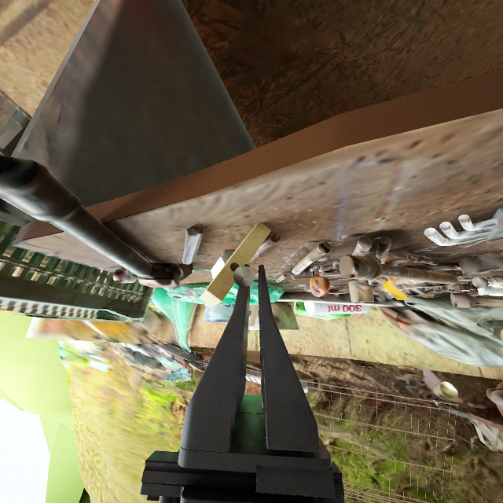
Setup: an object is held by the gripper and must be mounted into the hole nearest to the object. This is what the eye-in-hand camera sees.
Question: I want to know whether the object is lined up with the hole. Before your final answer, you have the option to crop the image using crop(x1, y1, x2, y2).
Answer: crop(200, 230, 300, 330)
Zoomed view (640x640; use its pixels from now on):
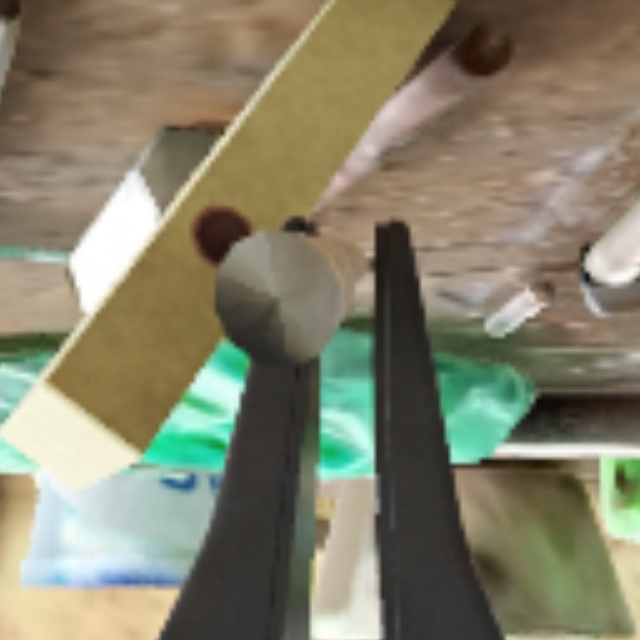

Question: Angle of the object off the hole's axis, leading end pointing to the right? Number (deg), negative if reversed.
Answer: +22.1

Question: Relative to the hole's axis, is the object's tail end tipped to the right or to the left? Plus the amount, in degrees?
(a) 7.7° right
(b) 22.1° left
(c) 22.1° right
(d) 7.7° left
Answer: b

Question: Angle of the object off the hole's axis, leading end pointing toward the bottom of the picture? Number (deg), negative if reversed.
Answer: -16.0

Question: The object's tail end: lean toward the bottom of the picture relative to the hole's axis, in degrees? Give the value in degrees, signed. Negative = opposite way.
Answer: +16.0

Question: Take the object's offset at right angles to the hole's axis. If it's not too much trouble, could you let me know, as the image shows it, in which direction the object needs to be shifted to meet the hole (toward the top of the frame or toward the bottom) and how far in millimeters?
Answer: Toward the top of the frame, 3.1 mm

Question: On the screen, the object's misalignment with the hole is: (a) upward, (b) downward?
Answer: (b) downward

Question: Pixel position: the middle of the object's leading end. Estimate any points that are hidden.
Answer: x=343, y=264

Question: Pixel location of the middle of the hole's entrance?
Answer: x=224, y=236

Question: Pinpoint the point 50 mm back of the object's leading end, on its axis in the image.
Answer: x=321, y=275

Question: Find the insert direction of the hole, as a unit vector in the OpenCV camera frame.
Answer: [-0.35, 0.33, 0.88]

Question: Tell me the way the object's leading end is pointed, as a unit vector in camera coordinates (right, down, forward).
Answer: [0.04, 0.09, 1.00]

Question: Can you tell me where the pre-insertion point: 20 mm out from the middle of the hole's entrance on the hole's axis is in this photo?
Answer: x=279, y=183

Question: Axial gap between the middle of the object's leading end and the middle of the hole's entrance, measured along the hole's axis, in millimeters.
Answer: 4.2 mm

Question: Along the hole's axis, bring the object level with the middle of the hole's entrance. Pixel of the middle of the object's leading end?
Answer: x=330, y=273

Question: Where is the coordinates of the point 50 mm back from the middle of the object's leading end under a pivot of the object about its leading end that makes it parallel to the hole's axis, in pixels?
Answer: x=571, y=107

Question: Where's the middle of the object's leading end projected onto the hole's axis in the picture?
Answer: x=234, y=226
